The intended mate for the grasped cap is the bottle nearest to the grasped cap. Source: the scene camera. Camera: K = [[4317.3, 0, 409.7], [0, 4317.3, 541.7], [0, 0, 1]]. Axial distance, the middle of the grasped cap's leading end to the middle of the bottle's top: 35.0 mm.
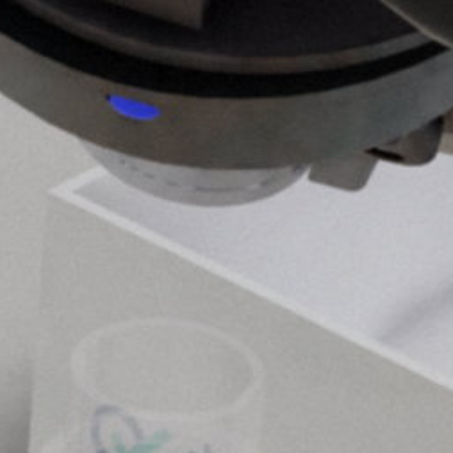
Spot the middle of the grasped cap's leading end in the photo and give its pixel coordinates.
(193, 114)
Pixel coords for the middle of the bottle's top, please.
(167, 367)
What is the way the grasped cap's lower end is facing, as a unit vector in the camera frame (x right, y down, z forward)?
[-0.21, 0.63, 0.75]
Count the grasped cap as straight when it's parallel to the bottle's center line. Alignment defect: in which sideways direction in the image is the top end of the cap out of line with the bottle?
Right
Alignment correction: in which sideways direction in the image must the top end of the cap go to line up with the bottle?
Left
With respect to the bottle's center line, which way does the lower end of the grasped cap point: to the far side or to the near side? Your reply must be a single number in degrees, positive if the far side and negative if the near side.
15
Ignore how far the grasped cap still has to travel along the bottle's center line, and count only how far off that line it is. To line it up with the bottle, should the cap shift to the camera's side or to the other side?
the camera's side
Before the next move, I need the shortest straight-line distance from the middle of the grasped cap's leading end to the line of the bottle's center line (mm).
4.4 mm
